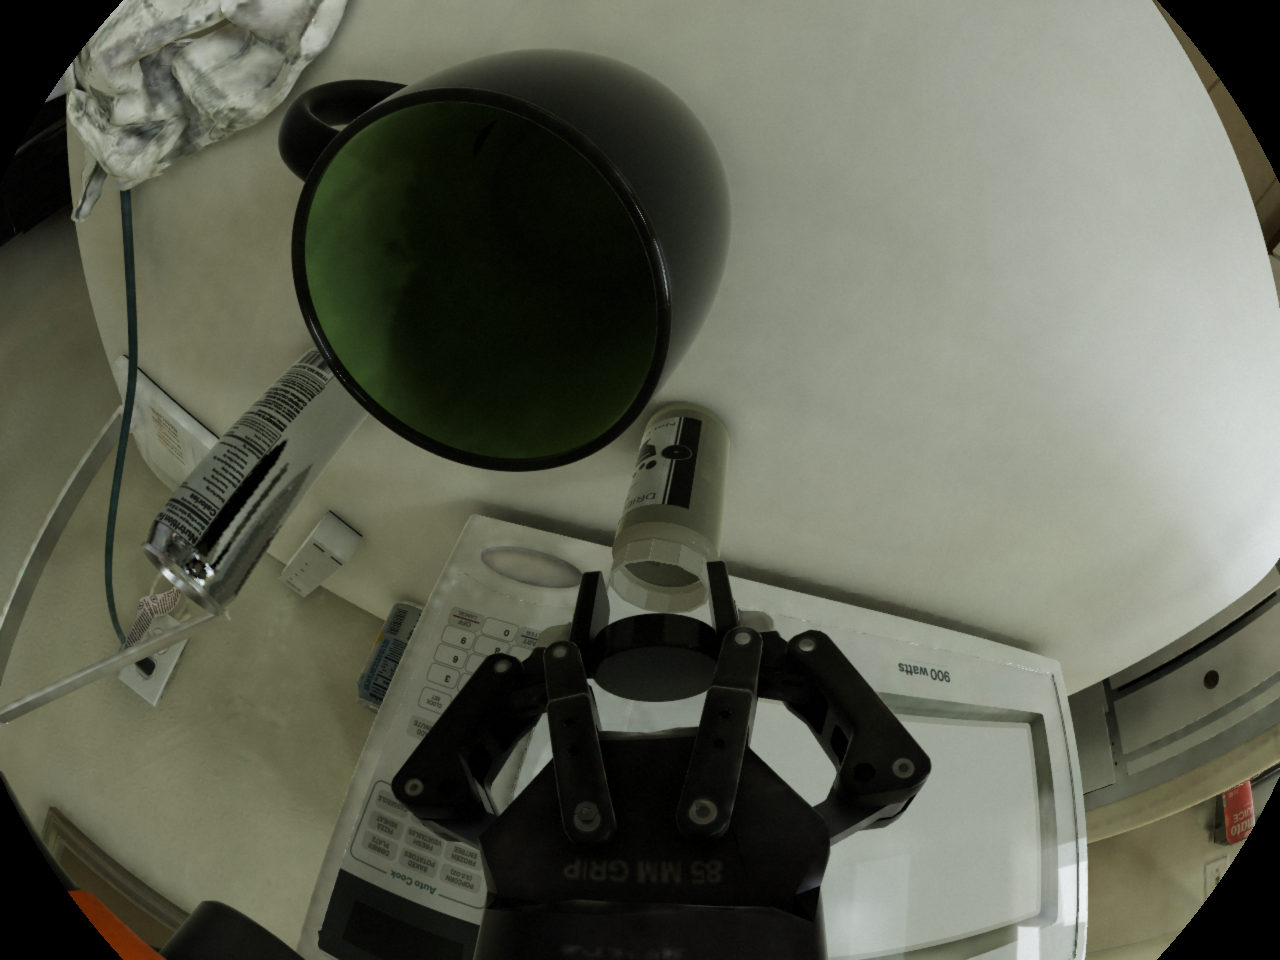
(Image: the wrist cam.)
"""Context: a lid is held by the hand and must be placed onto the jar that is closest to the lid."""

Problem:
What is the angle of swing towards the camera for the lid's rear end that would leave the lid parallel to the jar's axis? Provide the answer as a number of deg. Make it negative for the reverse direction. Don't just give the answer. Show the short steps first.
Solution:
Leading end at (657, 647)
10 mm back along its center line: (657, 672)
If it were straight, that would be at (652, 673)
The difference has a component of 1.1 px towards the camera
At about 1.05 px/mm, that's 1.1 / 1.05 = 1.0 mm
Its rear end leans asin(1.0 / 10) = 6° that way, so its leading end points away from the camera
So: -6
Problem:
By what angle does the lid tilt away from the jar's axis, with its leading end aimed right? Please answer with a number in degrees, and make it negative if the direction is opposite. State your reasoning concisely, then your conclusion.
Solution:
Leading end at (657, 647)
10 mm back along its center line: (657, 672)
If it were straight, that would be at (652, 673)
The difference has a component of 5.1 px right
At about 2.96 px/mm, that's 5.1 / 2.96 = 1.7 mm
Its rear end leans asin(1.7 / 10) = 10° that way, so its leading end points left
So: -10
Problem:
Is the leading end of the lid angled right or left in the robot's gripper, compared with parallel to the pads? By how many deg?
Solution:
0°
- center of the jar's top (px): (659, 588)
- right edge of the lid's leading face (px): (719, 648)
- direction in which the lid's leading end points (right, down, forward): [0.01, -0.65, 0.76]
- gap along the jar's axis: 24.2 mm
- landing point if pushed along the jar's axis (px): (668, 590)
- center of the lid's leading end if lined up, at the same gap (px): (647, 645)
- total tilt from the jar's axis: 12°
